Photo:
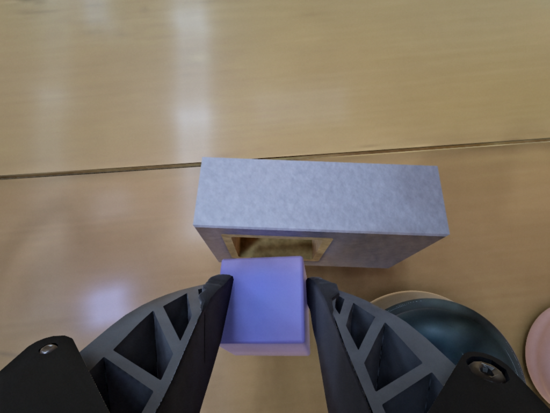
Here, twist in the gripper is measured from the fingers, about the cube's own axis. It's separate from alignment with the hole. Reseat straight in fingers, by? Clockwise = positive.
+9.9°

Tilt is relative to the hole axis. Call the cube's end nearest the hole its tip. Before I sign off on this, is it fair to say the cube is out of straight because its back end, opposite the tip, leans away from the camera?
No

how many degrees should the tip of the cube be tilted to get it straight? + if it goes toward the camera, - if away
+10.6°

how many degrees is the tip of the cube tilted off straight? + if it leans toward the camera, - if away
-10.6°

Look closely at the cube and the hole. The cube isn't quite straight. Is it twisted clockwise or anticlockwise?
anticlockwise

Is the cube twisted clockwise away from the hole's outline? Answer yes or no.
No

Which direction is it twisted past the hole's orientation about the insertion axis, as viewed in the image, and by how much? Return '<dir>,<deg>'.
counterclockwise,9.9

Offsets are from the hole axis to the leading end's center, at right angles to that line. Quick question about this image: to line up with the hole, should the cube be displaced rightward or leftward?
It should be displaced rightward.

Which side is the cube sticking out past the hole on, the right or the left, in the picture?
left

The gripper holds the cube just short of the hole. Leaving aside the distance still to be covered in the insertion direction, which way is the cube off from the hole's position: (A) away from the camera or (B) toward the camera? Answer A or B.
A

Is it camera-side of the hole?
No.

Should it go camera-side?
Yes.
